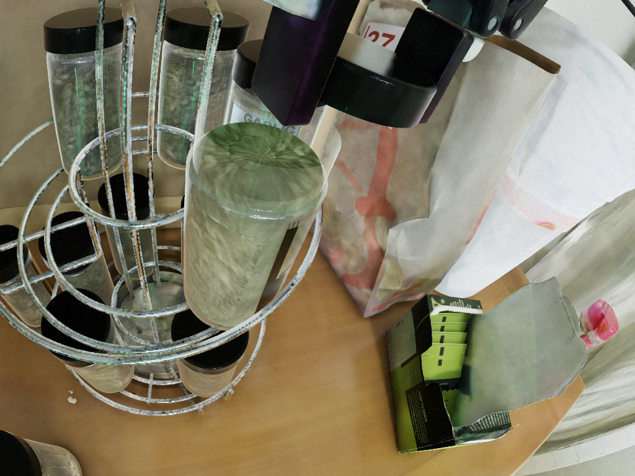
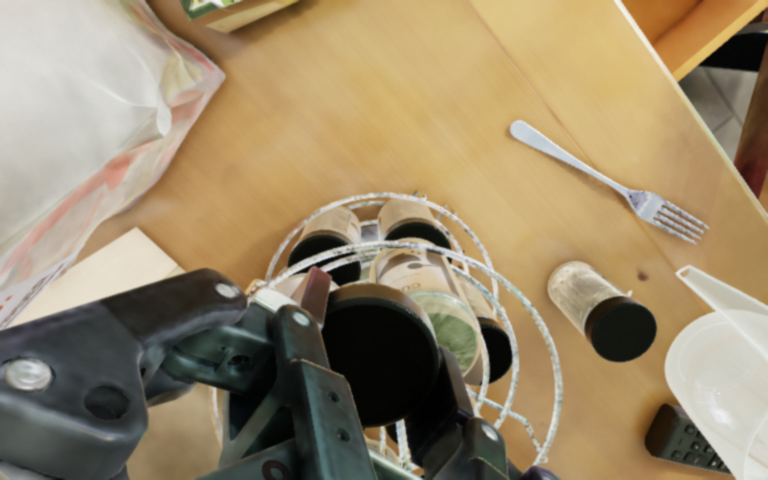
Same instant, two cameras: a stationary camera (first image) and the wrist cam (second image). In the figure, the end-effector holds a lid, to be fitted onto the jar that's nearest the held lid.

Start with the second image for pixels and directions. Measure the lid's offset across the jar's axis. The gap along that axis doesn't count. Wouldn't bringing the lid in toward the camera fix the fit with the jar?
No

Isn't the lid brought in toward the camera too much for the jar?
Yes

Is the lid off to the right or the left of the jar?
It's off to the left.

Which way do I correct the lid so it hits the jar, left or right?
right
